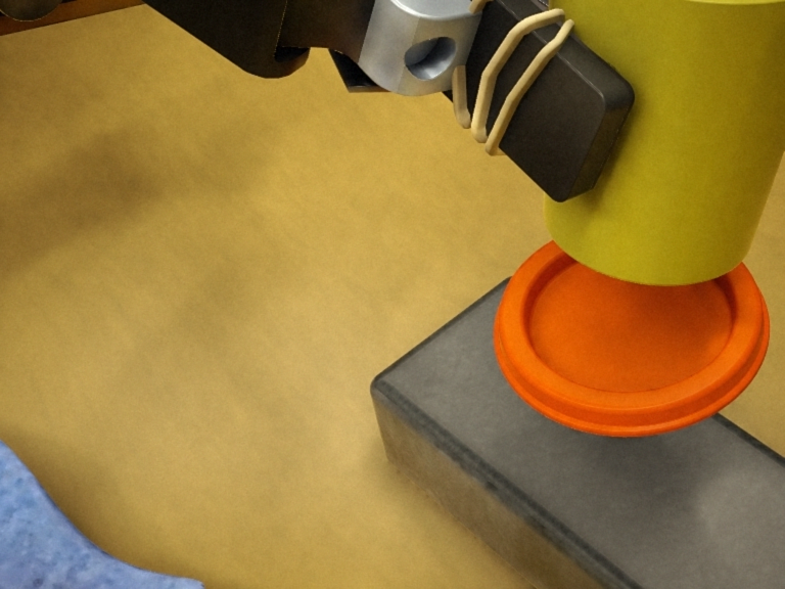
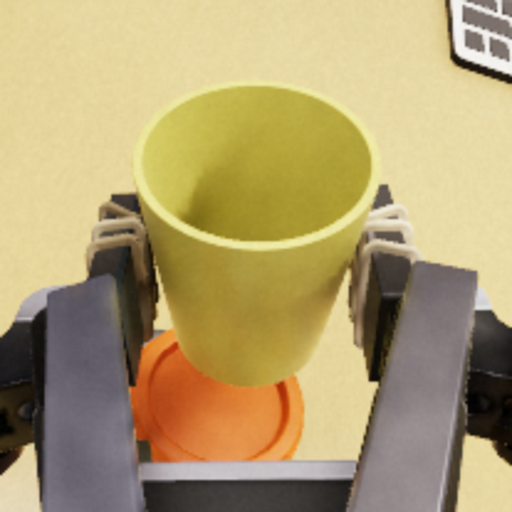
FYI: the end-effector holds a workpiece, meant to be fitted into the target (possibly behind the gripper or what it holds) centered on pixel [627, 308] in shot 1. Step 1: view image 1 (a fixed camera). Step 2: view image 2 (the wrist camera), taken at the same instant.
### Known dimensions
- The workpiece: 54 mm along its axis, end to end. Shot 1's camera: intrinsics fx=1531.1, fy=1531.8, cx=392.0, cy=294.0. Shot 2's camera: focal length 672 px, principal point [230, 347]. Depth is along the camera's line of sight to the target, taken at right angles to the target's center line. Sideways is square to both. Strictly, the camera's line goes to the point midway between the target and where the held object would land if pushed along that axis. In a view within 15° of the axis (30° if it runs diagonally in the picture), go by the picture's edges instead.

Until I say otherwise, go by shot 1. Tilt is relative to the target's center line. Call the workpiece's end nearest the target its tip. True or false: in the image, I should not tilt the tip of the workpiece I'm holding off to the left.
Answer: True
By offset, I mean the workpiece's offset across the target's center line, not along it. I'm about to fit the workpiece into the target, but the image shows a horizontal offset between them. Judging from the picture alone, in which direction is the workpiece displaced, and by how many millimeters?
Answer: Right, 4.0 mm.
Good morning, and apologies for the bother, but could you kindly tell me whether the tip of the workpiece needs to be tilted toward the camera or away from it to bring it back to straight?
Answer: Away
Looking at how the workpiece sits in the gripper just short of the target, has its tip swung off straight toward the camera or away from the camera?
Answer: Its tip has swung 10° toward the camera.
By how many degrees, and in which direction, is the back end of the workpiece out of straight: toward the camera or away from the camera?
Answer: 10°, away from the camera
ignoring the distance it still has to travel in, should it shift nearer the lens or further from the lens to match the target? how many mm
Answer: further from the lens, 4.4 mm
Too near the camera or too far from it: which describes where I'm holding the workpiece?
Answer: Too near the camera.
